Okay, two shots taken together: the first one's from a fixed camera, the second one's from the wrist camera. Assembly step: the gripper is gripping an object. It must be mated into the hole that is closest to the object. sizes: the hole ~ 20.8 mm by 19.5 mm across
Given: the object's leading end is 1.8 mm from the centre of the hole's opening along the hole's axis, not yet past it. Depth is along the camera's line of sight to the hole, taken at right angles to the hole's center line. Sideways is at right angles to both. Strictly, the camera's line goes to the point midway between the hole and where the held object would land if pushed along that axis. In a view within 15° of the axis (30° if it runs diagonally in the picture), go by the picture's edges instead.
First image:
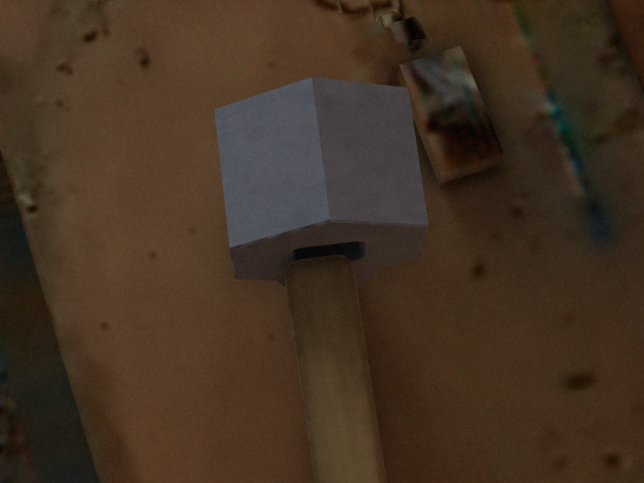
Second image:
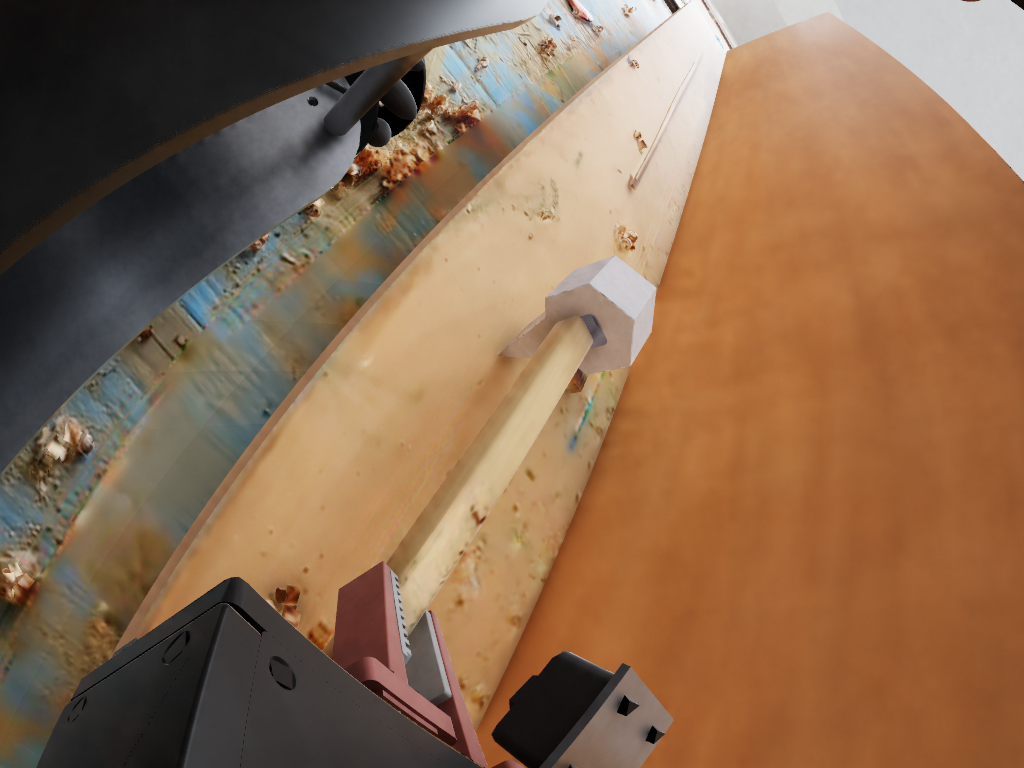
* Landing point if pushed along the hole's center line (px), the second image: (576,329)
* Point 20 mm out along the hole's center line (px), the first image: (337,323)
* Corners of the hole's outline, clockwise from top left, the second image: (566,320), (593,312), (609,344), (581,350)
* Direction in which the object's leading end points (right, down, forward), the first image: [-0.14, -0.91, 0.39]
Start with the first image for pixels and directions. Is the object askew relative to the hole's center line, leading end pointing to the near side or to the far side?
Far side
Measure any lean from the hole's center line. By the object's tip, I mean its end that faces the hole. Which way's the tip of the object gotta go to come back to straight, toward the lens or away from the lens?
Toward
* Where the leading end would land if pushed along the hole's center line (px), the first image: (316,261)
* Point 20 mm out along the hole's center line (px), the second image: (572,350)
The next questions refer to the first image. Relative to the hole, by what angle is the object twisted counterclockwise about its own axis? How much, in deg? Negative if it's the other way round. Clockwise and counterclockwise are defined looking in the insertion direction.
0
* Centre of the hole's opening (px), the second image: (587,332)
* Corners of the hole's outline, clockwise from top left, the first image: (291,248), (366,240), (364,259), (292,267)
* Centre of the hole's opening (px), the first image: (328,254)
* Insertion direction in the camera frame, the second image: [0.51, -0.57, 0.65]
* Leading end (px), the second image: (575,330)
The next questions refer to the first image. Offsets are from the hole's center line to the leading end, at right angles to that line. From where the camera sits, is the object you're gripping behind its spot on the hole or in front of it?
Behind
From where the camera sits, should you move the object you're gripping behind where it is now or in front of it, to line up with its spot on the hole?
In front
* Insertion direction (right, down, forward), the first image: [-0.12, -0.95, 0.28]
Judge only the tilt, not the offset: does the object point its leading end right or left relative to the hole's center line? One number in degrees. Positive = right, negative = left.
-2
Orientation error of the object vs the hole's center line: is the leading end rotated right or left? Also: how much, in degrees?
2 deg left
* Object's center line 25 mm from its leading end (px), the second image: (561,353)
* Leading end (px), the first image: (317,267)
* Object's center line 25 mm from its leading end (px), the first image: (330,349)
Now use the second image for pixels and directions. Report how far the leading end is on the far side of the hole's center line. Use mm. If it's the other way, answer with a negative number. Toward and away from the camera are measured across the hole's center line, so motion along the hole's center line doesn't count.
3.4
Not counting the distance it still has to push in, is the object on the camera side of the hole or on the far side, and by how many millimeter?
On the far side, 3.4 mm.
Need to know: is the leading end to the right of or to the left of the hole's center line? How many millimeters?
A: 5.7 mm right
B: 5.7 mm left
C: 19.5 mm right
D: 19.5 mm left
B
